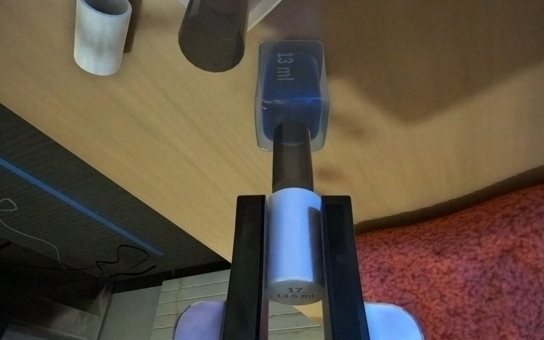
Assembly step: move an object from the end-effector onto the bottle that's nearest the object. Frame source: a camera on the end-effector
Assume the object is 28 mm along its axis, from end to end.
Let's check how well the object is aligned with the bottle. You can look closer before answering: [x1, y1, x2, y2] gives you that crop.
[190, 140, 380, 330]
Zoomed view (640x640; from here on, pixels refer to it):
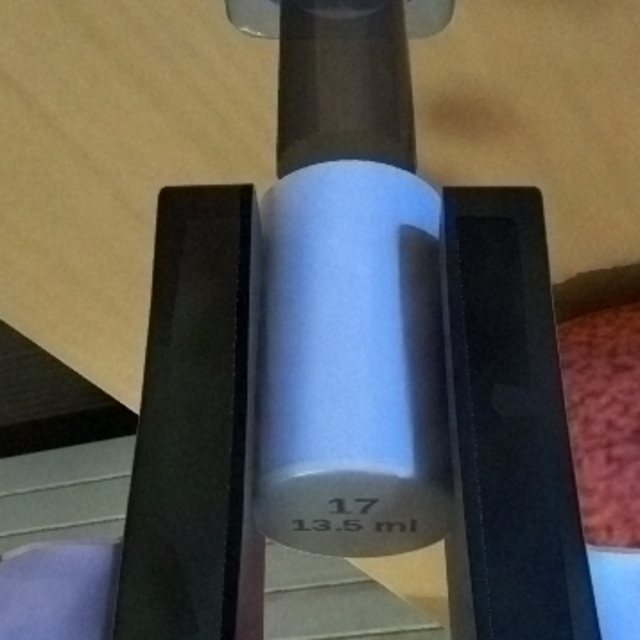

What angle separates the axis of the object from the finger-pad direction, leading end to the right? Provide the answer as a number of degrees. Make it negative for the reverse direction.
0

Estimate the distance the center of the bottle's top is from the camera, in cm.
10.8 cm

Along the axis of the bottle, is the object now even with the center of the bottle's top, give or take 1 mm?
No

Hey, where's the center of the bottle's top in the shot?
x=346, y=171

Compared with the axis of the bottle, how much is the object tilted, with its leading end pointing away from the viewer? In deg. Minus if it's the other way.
5

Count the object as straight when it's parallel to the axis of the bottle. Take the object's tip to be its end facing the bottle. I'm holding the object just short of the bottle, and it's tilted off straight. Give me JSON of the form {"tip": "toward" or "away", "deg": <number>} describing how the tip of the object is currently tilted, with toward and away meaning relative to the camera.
{"tip": "away", "deg": 5}

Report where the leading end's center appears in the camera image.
x=350, y=220

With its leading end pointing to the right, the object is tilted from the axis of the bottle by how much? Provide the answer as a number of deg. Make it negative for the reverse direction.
1

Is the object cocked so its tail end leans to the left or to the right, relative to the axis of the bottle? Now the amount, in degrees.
Left, 1°

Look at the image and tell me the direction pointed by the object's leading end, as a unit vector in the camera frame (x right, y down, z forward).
[0.03, -0.73, 0.69]

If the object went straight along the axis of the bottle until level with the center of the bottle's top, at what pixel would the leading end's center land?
x=349, y=169
